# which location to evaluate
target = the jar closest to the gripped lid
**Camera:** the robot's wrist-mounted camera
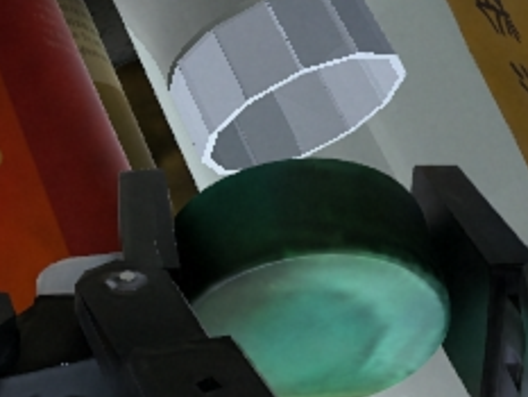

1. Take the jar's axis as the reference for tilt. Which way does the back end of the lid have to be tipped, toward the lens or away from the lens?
Away from the lens
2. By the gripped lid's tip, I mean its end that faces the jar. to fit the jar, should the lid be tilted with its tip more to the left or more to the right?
left
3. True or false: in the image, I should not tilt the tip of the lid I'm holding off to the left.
False
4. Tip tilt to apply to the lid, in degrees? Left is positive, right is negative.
+11°
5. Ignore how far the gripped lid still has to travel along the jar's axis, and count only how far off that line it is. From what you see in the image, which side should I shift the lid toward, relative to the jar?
The right
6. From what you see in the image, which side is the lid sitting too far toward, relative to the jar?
The left
